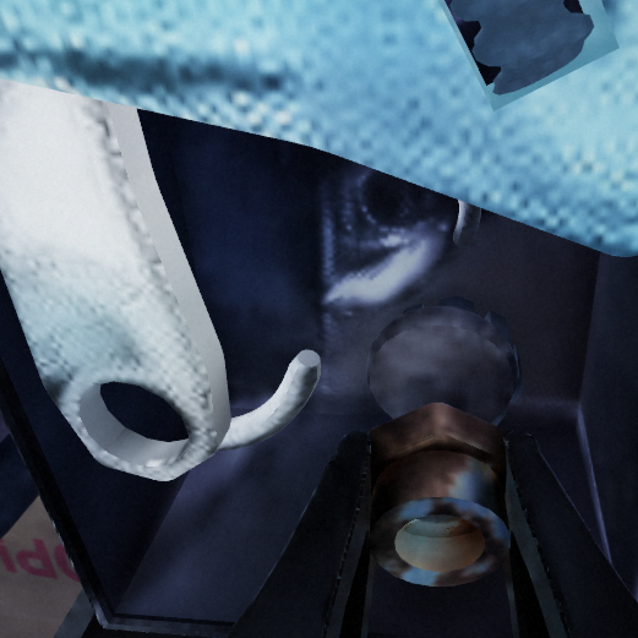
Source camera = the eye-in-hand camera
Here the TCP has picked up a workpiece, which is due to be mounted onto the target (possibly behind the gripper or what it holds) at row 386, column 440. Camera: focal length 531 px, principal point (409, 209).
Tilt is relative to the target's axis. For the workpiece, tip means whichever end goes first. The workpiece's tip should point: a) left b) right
b
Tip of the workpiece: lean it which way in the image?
Right
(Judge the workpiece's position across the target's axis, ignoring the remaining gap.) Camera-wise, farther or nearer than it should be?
Farther
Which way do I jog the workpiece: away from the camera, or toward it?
toward
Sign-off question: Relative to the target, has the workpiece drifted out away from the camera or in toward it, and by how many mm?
Out away from the camera, 2 mm
